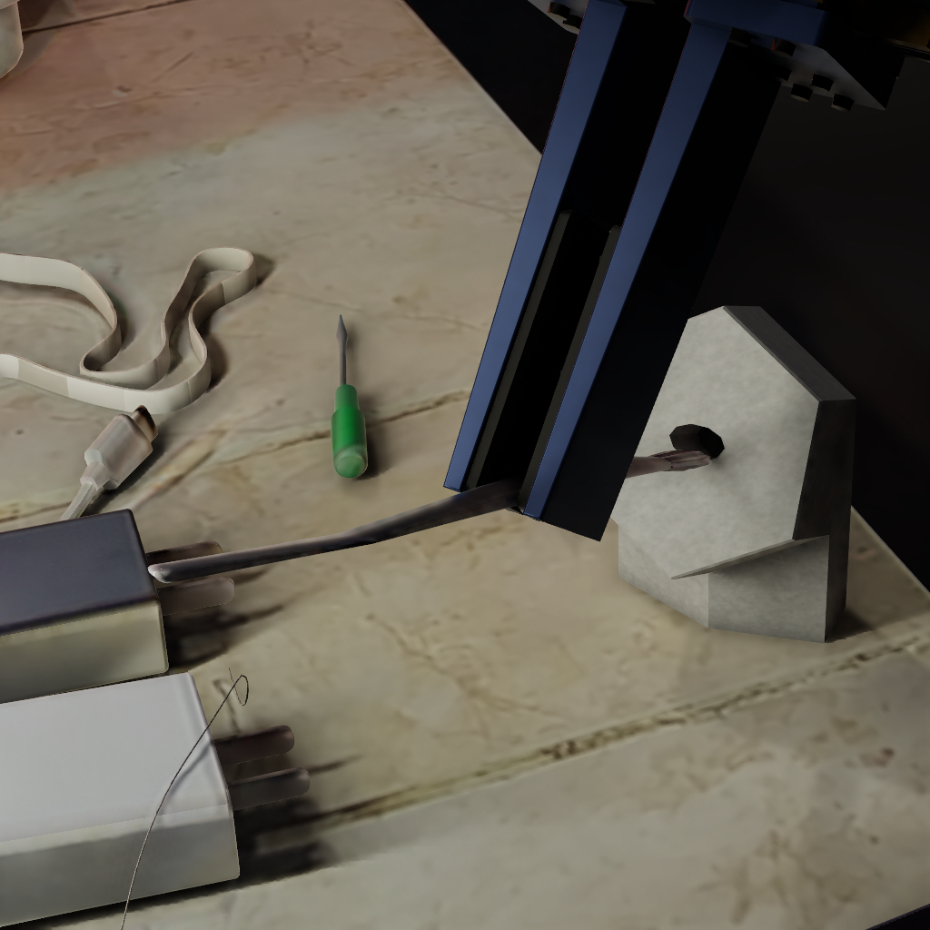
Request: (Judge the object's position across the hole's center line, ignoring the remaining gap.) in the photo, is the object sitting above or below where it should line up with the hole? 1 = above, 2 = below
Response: 2

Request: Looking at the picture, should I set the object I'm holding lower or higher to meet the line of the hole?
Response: higher

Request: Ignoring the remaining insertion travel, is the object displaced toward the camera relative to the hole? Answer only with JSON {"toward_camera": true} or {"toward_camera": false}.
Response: {"toward_camera": true}

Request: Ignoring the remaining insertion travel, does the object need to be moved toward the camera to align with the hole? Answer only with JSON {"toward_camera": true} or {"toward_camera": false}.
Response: {"toward_camera": false}

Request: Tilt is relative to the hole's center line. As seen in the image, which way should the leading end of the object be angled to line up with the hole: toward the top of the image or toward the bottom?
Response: bottom
